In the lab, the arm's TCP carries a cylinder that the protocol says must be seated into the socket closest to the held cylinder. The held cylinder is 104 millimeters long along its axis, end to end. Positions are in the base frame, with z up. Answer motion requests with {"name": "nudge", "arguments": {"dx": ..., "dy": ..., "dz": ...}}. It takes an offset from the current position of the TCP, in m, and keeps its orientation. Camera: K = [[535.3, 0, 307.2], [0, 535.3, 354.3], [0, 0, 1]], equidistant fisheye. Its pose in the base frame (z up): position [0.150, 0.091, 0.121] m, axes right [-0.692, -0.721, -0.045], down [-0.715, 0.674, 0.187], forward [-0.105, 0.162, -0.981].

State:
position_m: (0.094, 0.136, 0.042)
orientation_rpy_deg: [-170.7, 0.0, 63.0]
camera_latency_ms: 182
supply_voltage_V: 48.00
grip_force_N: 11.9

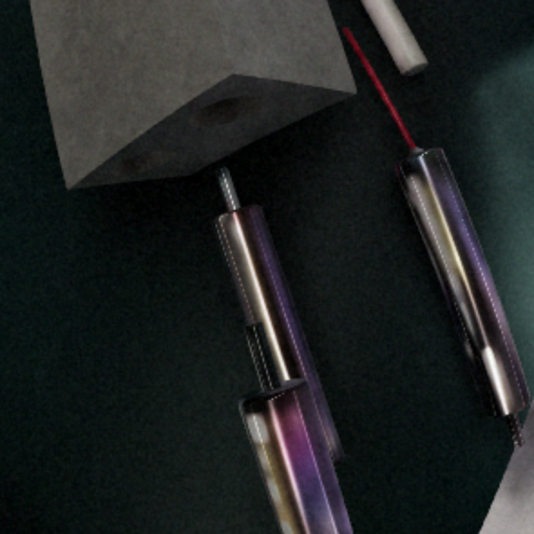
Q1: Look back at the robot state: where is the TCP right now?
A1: (0.094, 0.136, 0.042)
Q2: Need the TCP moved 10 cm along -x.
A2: {"name": "nudge", "arguments": {"dx": -0.100, "dy": 0.000, "dz": 0.000}}
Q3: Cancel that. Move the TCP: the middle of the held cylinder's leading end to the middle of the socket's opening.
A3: {"name": "nudge", "arguments": {"dx": 0.028, "dy": -0.020, "dz": -0.004}}
